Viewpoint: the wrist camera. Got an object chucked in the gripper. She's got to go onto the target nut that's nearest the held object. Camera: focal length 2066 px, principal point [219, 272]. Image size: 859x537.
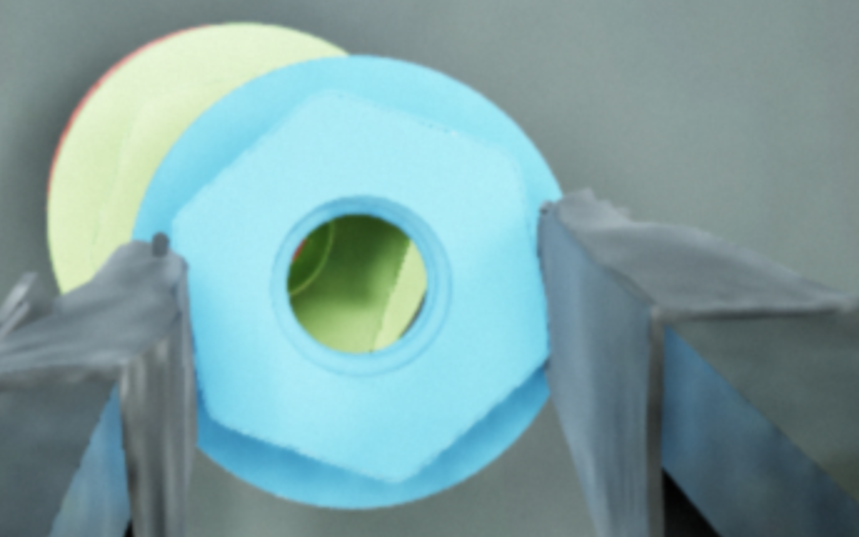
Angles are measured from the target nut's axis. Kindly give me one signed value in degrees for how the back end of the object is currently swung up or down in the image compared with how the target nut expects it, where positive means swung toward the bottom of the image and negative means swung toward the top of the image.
-3°
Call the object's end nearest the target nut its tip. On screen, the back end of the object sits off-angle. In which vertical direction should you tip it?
Down
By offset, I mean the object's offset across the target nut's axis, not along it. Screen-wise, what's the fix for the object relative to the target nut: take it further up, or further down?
Take it further up on the screen.
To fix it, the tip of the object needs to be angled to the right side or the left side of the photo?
It needs to be angled to the left side.
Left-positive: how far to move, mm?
6.3 mm
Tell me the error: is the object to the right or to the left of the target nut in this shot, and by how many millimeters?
To the right, 6.3 millimeters
